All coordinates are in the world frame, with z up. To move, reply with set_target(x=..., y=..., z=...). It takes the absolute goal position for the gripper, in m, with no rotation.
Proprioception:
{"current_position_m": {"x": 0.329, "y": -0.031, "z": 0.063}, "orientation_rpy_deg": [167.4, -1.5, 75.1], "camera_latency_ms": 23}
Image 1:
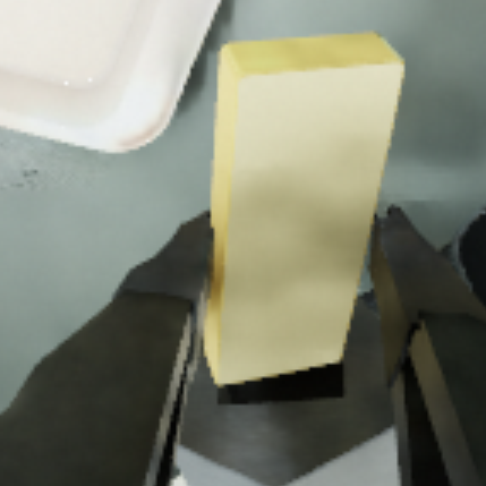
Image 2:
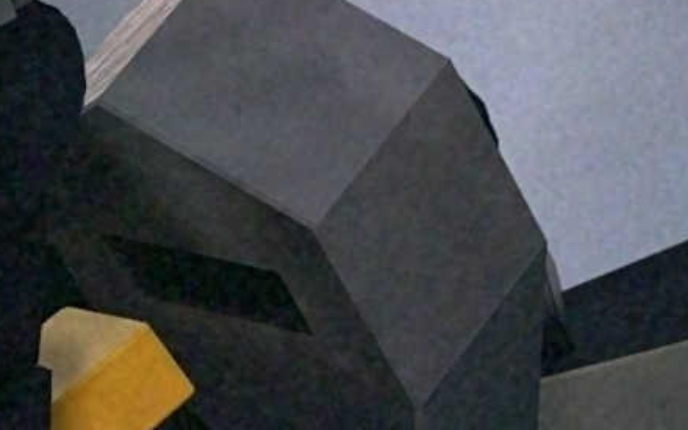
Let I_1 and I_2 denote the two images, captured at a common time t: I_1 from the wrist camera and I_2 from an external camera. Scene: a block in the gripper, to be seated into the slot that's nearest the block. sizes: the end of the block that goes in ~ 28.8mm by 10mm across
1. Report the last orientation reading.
[167.4, -1.5, 75.1]
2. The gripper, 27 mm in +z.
set_target(x=0.329, y=-0.031, z=0.090)
